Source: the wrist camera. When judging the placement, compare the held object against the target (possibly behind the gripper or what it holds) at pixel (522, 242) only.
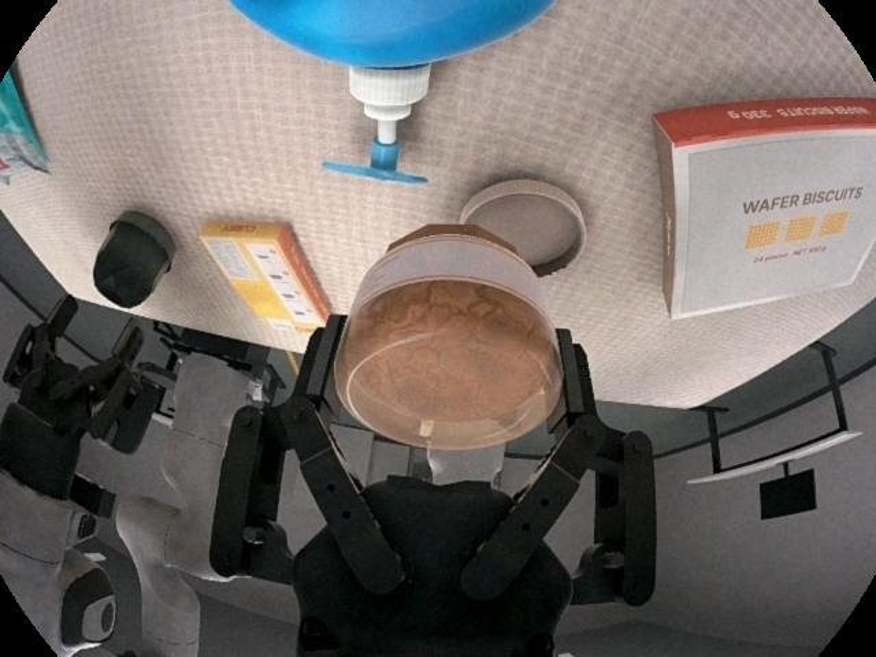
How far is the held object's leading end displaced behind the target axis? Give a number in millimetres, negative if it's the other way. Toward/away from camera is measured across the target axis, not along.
-28.2
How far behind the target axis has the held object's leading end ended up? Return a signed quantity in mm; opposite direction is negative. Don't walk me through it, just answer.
-28.2
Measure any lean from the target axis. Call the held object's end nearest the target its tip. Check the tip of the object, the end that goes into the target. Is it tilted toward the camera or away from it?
Away from it
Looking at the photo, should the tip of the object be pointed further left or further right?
It should be pointed further right.
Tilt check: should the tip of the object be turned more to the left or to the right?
right
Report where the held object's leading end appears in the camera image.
[452, 293]
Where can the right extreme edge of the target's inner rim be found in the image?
[580, 244]
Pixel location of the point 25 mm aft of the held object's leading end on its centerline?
[450, 330]
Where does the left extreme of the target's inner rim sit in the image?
[462, 240]
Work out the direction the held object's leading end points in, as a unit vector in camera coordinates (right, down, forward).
[0.06, -0.70, 0.71]
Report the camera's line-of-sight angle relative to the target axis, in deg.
46
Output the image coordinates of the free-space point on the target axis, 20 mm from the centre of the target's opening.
[524, 265]
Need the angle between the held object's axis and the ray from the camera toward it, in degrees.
39
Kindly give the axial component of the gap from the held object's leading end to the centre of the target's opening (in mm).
62.6
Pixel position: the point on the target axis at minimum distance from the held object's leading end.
[526, 326]
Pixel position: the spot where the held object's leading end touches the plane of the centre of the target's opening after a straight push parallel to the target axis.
[460, 207]
